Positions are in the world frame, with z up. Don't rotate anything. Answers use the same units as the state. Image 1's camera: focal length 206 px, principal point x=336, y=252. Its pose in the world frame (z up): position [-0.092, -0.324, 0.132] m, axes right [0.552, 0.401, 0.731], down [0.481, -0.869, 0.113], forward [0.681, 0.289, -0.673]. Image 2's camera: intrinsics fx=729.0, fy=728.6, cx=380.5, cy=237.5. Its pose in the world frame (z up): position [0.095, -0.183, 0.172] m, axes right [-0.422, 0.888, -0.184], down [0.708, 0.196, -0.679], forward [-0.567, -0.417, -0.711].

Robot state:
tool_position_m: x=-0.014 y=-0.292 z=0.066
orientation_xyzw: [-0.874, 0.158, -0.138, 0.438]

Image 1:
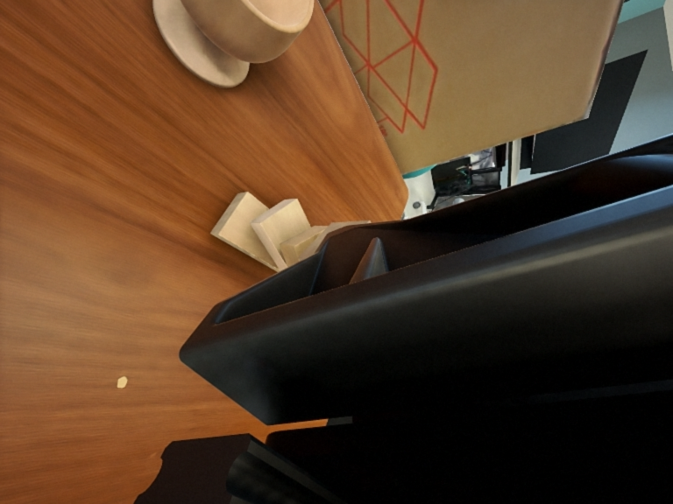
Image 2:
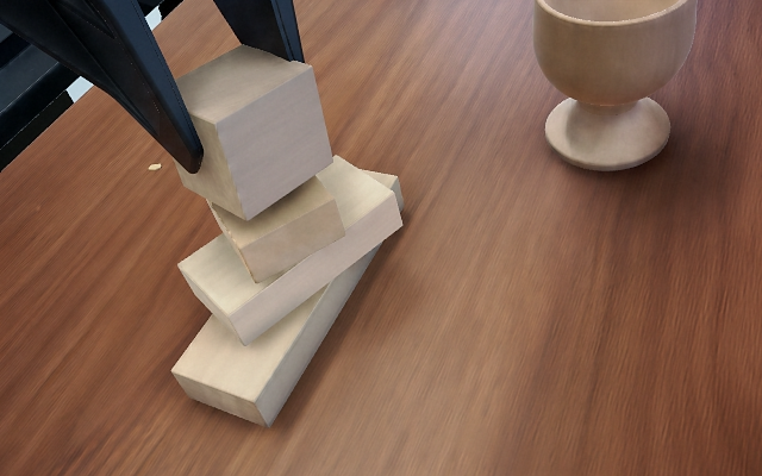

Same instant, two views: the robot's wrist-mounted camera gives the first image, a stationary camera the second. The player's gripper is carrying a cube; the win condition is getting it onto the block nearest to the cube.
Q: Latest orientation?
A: [-0.874, 0.158, -0.138, 0.438]
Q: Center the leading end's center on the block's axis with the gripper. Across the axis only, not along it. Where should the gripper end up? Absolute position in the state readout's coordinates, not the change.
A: x=-0.014 y=-0.292 z=0.066
